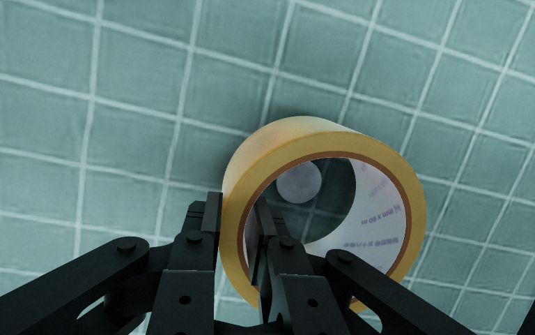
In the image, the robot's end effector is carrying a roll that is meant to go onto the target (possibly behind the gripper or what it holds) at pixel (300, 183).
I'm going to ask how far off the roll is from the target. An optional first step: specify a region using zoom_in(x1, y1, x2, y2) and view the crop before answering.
zoom_in(200, 90, 440, 330)
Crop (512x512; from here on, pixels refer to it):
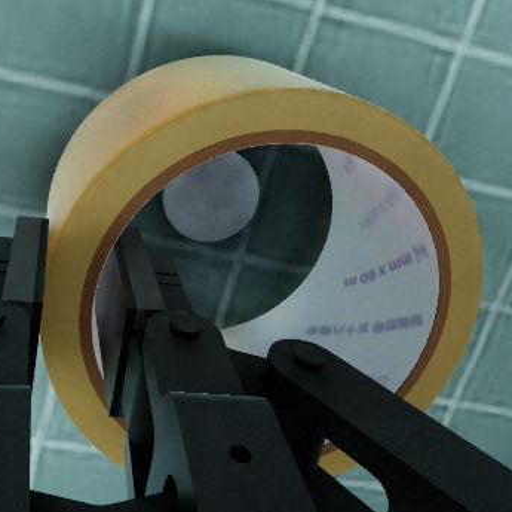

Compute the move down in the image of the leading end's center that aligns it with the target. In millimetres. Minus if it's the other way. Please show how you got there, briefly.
Leading end at (211, 218), target at (213, 198)
Gap along the axis ≈ 0.4 mm
Pushed straight on, it lands at (210, 218)
Its miss has a component of 19.9 px down in the image
Scale that way ≈ 3.25 px/mm
Offset = 19.9 / 3.25 = 6.1 mm
So: -6.1

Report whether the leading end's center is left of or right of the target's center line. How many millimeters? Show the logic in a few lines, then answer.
Leading end at (211, 218), target at (213, 198)
Gap along the axis ≈ 0.4 mm
Pushed straight on, it lands at (210, 218)
Its miss has a component of 2.4 px left
Scale that way ≈ 3.37 px/mm
Offset = 2.4 / 3.37 = 0.7 mm
So: left, 0.7 mm
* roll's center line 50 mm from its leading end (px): (264, 306)
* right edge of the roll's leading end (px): (365, 211)
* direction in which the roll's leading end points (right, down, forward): [-0.12, -0.29, 0.95]
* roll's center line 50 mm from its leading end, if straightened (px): (265, 304)
